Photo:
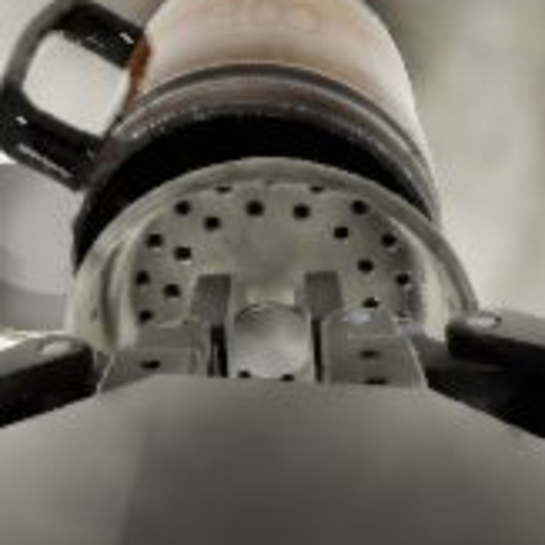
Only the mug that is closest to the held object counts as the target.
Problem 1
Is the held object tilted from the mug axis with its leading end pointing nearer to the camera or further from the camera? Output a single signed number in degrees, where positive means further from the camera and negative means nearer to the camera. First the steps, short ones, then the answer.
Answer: Leading end at (271, 296)
20 mm back along its center line: (270, 350)
If it were straight, that would be at (270, 357)
The difference has a component of 6.4 px nearer to the camera
At about 3.88 px/mm, that's 6.4 / 3.88 = 1.6 mm
Its back end leans asin(1.6 / 20) = 5° that way, so its leading end points further from the camera
So: 5

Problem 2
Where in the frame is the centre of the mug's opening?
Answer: (255, 277)

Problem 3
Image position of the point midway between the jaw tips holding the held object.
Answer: (270, 320)

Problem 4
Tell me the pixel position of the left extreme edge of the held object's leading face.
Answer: (128, 290)

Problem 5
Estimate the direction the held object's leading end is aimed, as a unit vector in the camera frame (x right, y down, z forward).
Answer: [0.05, -0.40, 0.92]

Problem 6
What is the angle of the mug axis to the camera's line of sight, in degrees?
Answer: 36 degrees

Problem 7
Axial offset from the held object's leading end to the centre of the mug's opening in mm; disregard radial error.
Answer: 6.5 mm

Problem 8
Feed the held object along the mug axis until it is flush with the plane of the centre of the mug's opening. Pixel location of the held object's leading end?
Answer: (272, 278)
